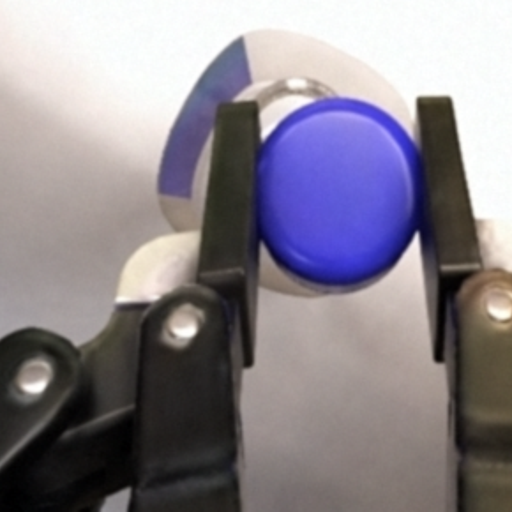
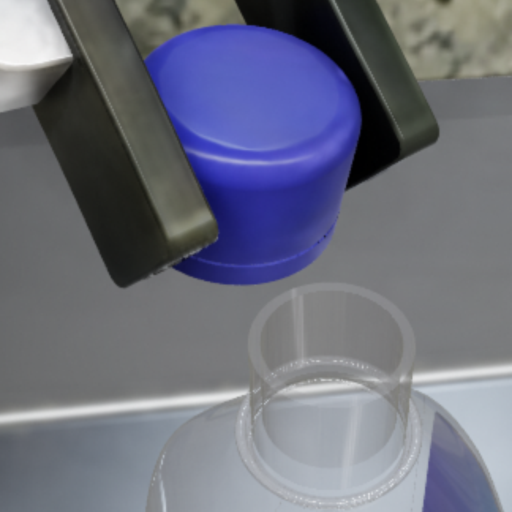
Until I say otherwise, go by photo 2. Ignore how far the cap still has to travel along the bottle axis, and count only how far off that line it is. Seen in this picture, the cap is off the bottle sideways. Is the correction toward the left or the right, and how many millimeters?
Toward the right, 14.6 mm

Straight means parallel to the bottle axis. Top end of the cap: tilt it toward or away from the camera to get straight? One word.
away

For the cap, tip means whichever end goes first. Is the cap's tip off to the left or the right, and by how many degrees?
The left, 7°

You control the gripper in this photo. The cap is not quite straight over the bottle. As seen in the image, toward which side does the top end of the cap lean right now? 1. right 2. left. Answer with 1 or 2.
1

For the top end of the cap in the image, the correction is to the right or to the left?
left

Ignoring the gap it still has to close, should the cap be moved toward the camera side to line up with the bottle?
Yes
